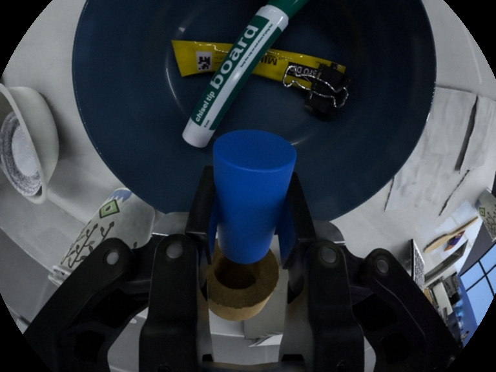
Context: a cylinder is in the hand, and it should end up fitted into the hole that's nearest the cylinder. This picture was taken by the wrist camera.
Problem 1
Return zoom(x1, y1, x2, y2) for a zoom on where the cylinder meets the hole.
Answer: zoom(110, 100, 330, 320)
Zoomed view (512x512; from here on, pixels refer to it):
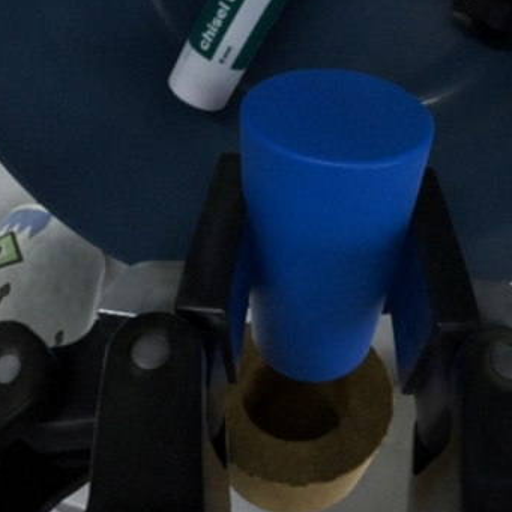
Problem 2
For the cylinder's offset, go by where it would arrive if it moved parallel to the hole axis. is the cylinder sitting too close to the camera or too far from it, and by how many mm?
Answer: too far from the camera, 5.3 mm
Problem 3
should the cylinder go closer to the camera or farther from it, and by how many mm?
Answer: closer to the camera, 5.3 mm
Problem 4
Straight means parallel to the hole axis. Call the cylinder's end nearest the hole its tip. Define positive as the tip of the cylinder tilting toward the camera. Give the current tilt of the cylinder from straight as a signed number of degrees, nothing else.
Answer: -2
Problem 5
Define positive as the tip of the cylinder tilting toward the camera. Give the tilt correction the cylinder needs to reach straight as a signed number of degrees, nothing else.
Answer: 2
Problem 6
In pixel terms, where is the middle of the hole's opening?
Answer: [296, 390]
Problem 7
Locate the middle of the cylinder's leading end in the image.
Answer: [312, 329]
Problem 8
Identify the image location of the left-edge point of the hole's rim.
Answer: [241, 384]
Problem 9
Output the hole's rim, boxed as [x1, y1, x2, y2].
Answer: [240, 345, 350, 441]
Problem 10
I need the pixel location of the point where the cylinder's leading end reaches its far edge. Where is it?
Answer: [316, 282]
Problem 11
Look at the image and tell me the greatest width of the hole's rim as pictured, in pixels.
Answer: 110 px
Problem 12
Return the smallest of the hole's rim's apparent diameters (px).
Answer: 96 px
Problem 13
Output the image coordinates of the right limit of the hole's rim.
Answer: [351, 395]
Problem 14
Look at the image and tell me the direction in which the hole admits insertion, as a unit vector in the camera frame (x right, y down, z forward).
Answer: [-0.08, 0.78, 0.63]
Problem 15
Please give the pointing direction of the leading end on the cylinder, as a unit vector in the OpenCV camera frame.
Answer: [-0.08, 0.76, 0.65]
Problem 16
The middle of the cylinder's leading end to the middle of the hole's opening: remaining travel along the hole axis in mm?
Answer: 24.8 mm
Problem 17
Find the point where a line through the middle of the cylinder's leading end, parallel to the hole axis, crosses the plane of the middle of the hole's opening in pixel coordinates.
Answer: [306, 375]
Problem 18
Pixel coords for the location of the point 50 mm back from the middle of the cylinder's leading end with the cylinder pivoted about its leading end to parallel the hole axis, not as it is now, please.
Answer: [332, 157]
